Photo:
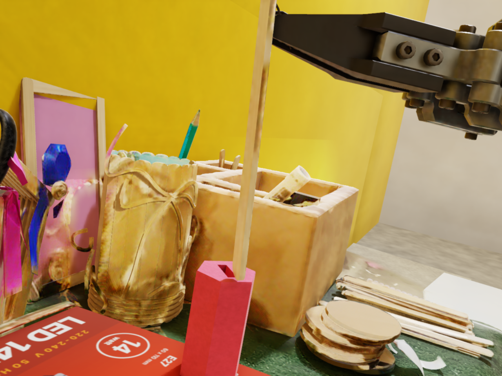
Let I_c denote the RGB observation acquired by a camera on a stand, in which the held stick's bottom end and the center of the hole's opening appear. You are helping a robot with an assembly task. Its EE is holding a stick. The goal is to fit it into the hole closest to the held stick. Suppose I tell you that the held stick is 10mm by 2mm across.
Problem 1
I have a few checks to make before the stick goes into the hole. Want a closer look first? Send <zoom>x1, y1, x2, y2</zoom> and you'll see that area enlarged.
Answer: <zoom>160, 170, 310, 320</zoom>
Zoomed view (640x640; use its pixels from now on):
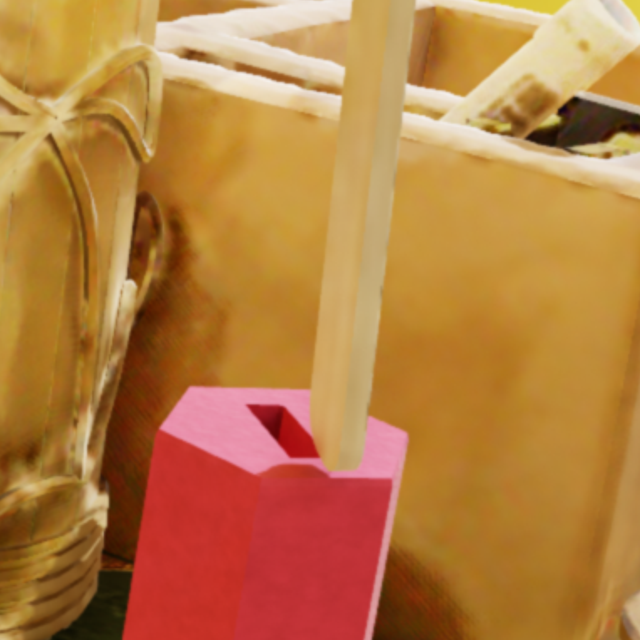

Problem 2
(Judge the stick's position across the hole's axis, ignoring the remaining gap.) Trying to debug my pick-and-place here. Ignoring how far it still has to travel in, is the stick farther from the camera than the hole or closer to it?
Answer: Closer

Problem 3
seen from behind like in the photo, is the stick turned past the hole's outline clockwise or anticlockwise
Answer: clockwise

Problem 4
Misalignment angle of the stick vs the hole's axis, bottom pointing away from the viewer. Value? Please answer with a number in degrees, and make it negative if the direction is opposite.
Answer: 4.6

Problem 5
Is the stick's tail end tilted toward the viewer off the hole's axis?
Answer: Yes

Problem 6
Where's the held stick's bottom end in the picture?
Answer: (332, 458)

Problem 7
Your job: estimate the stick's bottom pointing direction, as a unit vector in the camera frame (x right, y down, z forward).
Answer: [-0.11, 0.96, 0.25]

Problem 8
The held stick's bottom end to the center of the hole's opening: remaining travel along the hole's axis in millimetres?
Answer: 2 mm

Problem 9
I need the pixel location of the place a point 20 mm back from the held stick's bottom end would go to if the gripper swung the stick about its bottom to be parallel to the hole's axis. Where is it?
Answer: (376, 215)

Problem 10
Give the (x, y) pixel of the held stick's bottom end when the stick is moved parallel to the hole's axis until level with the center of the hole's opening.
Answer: (329, 479)
